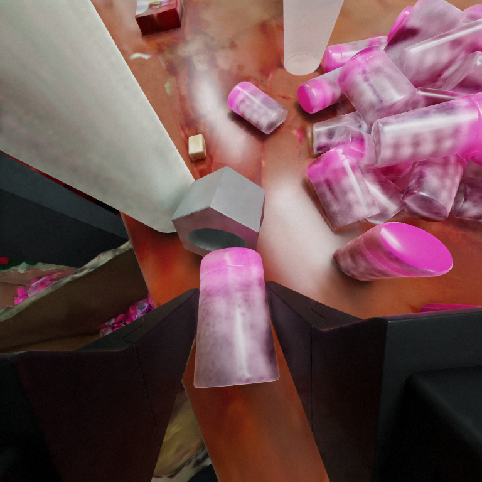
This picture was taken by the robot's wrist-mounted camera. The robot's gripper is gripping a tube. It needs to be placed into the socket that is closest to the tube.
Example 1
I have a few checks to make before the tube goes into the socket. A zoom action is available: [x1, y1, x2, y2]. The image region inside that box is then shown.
[60, 160, 330, 430]
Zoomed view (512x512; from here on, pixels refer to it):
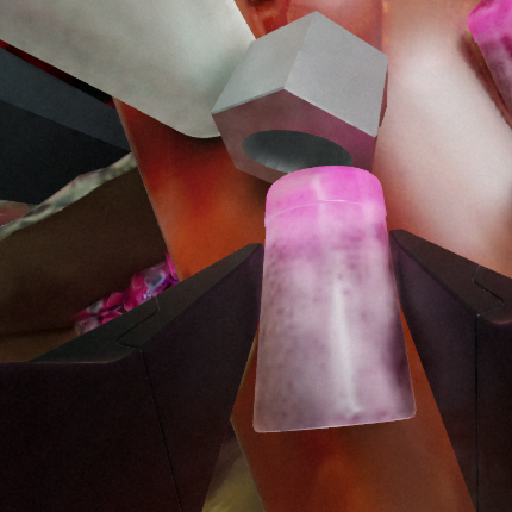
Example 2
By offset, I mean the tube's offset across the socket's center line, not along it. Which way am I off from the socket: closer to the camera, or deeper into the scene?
Closer to the camera.
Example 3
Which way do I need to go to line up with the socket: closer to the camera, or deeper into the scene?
Deeper into the scene.
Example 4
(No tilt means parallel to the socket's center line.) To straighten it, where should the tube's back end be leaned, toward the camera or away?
It should be leaned away from the camera.
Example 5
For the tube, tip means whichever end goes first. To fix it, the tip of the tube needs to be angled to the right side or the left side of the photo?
It needs to be angled to the right side.
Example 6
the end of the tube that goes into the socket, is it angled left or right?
left
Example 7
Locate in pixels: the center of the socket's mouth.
(296, 154)
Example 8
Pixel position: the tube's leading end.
(323, 180)
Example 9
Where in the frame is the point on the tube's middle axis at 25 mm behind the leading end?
(327, 253)
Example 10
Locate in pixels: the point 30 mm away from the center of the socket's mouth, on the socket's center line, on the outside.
(270, 233)
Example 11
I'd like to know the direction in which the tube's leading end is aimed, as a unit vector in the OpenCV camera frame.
[-0.08, -0.79, 0.61]
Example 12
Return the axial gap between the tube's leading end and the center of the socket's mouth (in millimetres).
9.1
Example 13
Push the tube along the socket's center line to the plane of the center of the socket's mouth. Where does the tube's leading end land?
(329, 159)
